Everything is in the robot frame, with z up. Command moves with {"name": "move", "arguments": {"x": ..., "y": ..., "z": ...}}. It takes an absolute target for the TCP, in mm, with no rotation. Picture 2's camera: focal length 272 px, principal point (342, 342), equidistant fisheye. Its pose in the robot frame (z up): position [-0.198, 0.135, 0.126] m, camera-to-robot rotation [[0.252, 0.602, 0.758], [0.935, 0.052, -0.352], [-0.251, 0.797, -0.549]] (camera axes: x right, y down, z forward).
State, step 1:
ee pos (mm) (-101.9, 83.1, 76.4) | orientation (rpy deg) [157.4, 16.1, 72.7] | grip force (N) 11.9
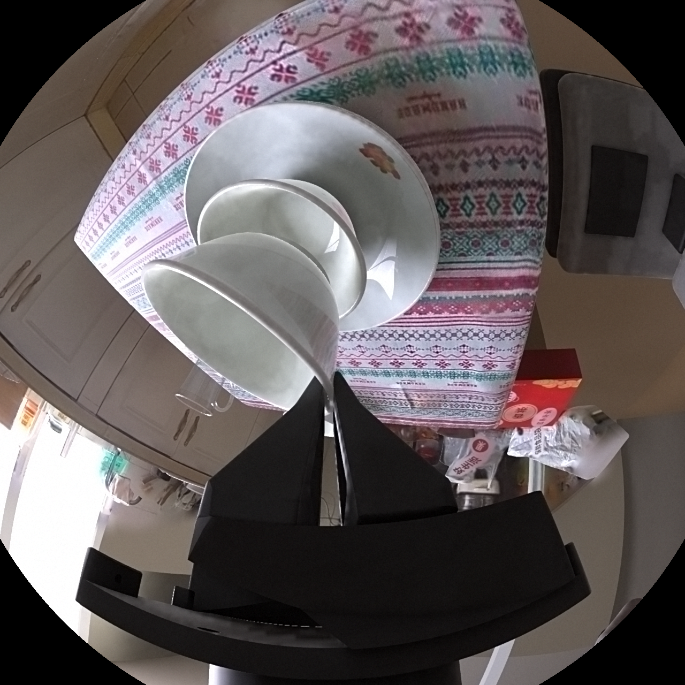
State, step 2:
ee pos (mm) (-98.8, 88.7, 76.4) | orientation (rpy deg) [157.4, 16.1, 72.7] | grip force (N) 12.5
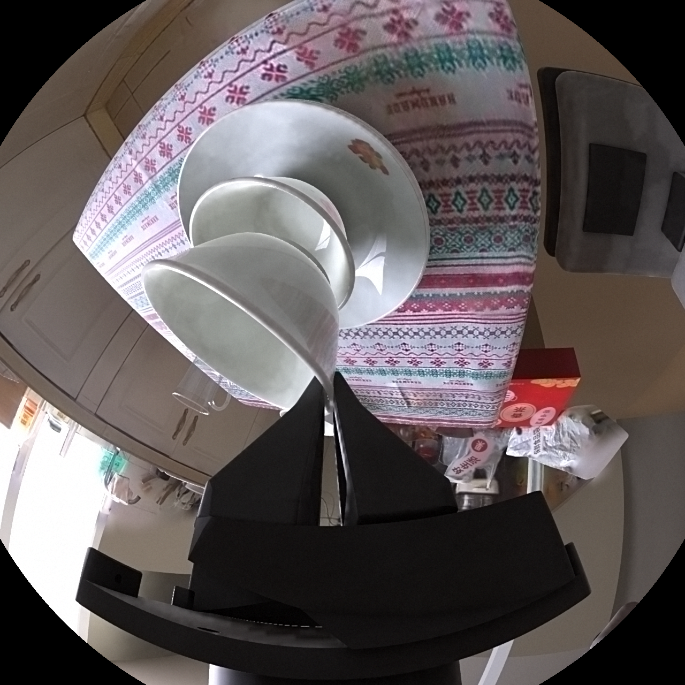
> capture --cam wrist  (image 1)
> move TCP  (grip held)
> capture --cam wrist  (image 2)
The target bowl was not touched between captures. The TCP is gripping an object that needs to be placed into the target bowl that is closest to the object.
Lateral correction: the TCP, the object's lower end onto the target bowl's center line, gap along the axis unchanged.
{"name": "move", "arguments": {"x": -103.8, "y": 71.1, "z": 76.4}}
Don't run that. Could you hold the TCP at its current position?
{"name": "move", "arguments": {"x": -98.8, "y": 88.7, "z": 76.4}}
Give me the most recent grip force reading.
12.5 N
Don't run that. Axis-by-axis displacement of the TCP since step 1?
(3.1, 5.6, 0.0)
